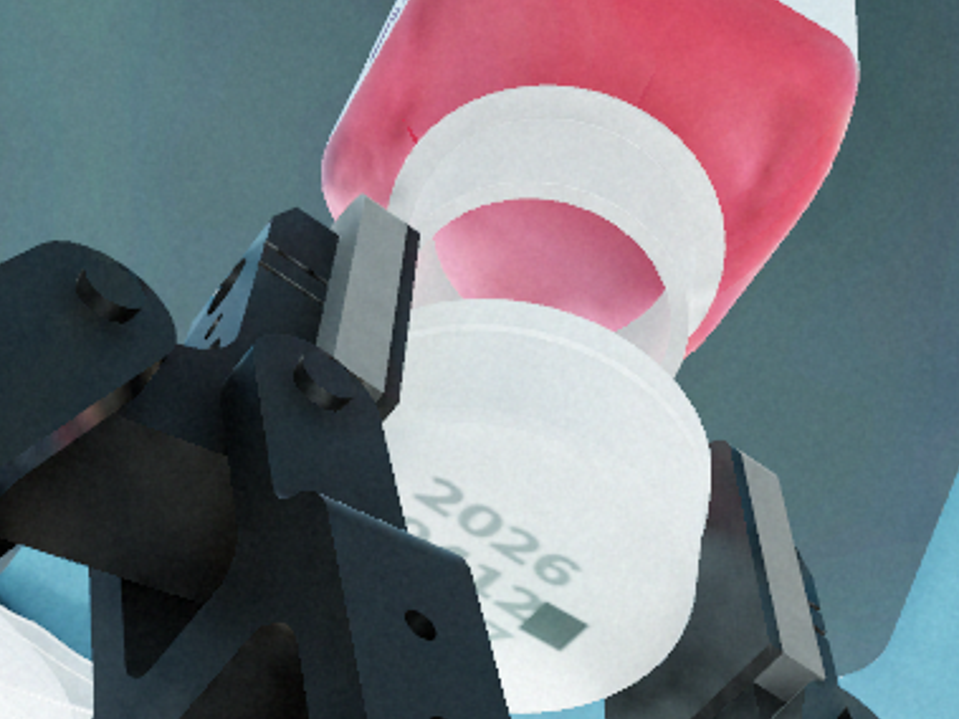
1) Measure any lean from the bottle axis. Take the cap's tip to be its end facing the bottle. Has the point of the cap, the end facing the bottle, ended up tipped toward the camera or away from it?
Toward the camera

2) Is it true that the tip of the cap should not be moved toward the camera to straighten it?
Yes

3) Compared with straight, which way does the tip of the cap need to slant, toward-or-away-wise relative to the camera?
Away from the camera
